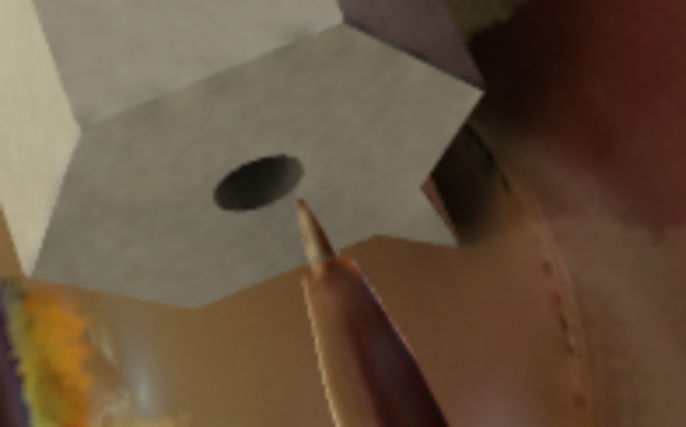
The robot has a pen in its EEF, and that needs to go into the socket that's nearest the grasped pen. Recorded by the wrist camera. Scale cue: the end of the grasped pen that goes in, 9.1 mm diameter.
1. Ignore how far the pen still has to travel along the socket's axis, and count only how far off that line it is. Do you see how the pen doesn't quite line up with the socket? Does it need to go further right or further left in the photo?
It needs to go further left.

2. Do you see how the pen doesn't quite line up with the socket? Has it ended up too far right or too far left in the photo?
It's ended up too far right.

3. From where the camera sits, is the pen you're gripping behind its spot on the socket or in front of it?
In front

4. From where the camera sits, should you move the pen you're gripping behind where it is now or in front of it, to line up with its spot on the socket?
Behind
